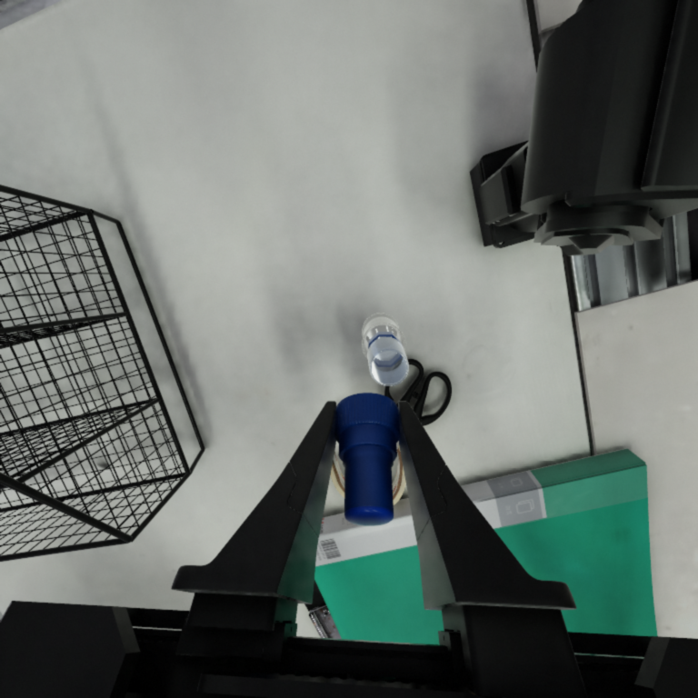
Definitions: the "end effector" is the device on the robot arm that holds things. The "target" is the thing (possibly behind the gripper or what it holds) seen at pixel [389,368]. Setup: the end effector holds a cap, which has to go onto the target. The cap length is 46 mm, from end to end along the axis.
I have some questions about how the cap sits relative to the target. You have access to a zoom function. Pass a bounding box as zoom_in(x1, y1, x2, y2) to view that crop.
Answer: zoom_in(180, 270, 470, 560)
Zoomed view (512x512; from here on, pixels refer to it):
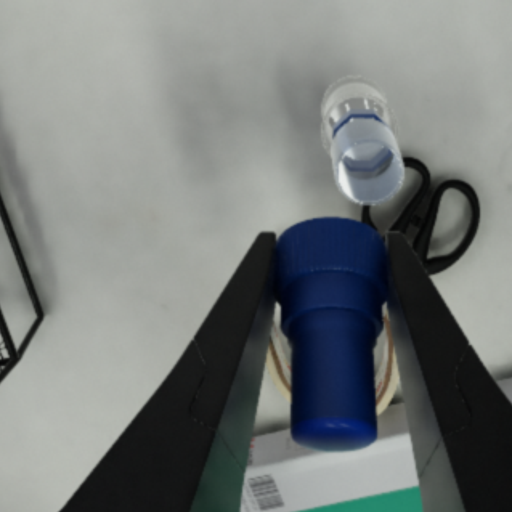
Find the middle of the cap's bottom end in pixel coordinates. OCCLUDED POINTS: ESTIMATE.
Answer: (330, 247)
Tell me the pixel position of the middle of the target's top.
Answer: (369, 173)
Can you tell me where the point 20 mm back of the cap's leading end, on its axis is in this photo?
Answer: (331, 321)
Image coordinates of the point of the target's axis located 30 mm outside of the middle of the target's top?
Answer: (377, 209)
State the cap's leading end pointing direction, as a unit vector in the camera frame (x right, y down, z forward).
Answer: [0.02, -0.72, 0.69]
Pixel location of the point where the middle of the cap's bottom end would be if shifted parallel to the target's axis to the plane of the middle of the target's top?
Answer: (330, 213)
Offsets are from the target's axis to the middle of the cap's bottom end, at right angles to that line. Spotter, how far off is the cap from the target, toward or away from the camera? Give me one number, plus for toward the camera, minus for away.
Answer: -11 mm
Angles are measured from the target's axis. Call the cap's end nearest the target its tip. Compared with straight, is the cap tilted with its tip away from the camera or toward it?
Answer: It's tilted with its tip toward the camera.
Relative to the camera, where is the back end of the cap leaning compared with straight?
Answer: Away from the camera
